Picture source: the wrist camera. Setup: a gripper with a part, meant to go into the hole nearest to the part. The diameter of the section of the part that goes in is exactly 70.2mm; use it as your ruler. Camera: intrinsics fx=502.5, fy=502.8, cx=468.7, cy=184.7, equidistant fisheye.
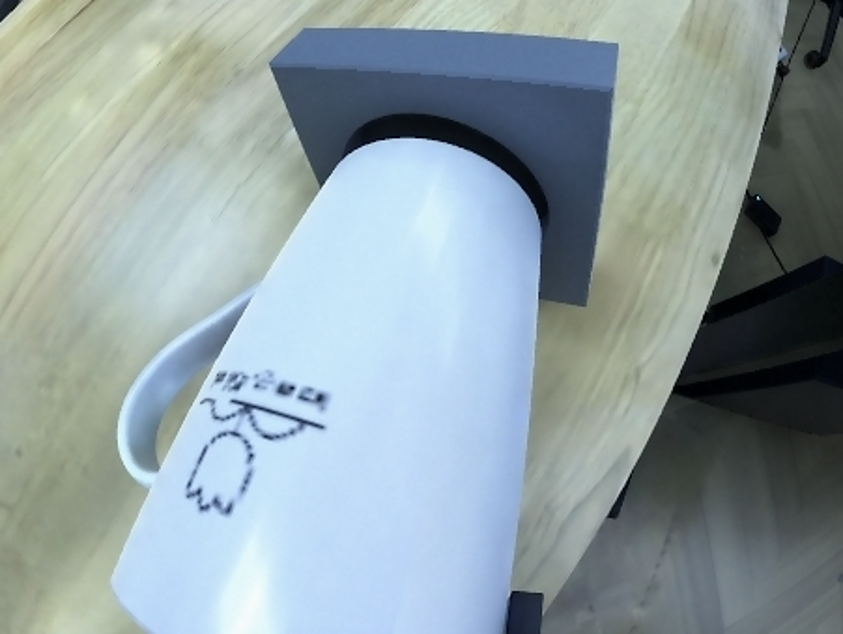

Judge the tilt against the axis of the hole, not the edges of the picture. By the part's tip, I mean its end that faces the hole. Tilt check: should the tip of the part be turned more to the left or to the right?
right

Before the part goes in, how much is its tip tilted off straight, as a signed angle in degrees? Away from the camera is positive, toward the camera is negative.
+3.3°

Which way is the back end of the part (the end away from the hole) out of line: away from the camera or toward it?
Toward it

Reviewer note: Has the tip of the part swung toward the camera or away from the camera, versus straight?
The tip has swung 3.3° away from the camera.
